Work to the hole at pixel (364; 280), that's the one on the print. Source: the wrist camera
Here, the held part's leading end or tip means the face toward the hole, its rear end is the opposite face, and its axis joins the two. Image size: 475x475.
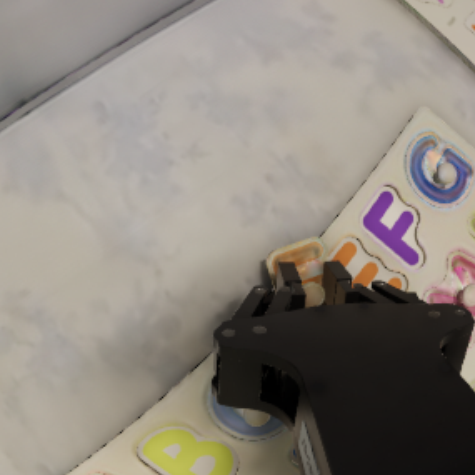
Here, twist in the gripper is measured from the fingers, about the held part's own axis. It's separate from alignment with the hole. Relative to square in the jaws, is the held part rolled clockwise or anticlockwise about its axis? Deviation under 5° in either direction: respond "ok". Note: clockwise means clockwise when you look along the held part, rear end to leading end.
Anticlockwise
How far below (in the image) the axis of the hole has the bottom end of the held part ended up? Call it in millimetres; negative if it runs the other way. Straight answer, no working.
0.3
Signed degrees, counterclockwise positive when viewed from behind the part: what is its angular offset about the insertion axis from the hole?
-30
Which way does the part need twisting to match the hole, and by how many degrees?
Counterclockwise, 30°
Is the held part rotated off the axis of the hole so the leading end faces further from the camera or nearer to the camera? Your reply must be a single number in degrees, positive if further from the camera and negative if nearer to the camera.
1
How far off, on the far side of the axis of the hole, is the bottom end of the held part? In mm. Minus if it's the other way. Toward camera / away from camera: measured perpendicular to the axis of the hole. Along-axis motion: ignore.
-31.1
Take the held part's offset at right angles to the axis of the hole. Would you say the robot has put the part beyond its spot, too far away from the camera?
No
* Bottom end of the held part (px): (308,287)
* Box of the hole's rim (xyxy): [311, 229, 413, 330]
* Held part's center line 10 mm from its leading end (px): (313,288)
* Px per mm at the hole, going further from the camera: 1.8
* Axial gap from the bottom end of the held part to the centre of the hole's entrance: 6.2 mm
